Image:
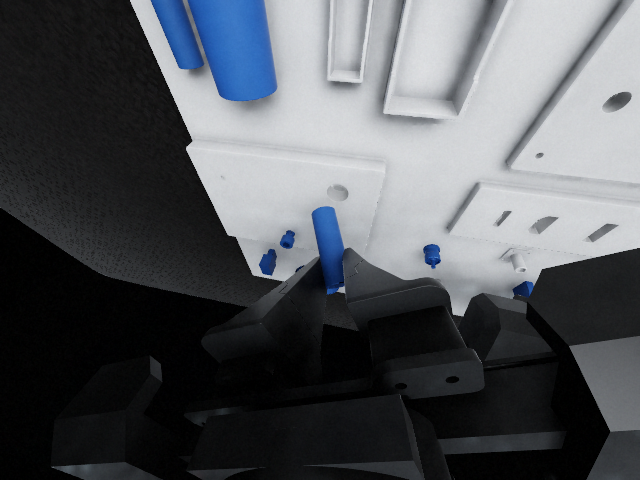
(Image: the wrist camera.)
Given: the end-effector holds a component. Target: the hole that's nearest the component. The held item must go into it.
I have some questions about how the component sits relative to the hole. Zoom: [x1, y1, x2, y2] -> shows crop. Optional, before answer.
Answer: [220, 110, 400, 290]
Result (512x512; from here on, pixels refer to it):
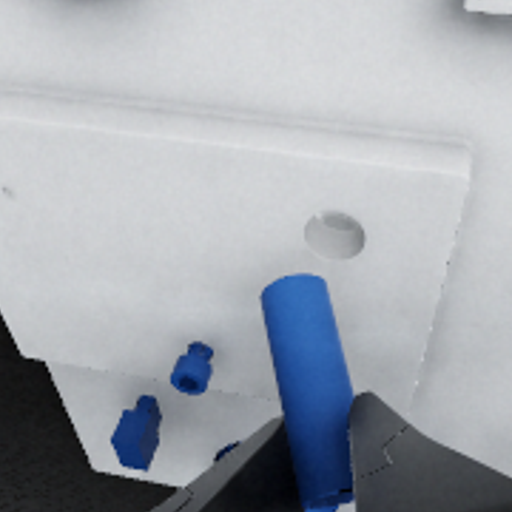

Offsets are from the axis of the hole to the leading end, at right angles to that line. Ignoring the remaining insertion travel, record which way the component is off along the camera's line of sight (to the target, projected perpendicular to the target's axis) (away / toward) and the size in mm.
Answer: Toward, 8.0 mm

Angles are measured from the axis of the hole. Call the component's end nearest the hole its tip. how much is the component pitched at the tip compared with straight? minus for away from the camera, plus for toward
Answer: +14°

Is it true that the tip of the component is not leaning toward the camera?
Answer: No

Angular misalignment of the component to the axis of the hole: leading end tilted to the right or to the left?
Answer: left

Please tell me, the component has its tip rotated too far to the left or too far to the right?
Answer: Too far to the left.

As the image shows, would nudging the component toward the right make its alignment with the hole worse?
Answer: No
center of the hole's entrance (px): [334, 237]
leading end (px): [293, 290]
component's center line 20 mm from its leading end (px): [310, 369]
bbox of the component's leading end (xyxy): [259, 272, 326, 307]
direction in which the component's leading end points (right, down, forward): [-0.19, -0.91, 0.36]
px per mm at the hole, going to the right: 3.7
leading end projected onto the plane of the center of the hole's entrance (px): [317, 207]
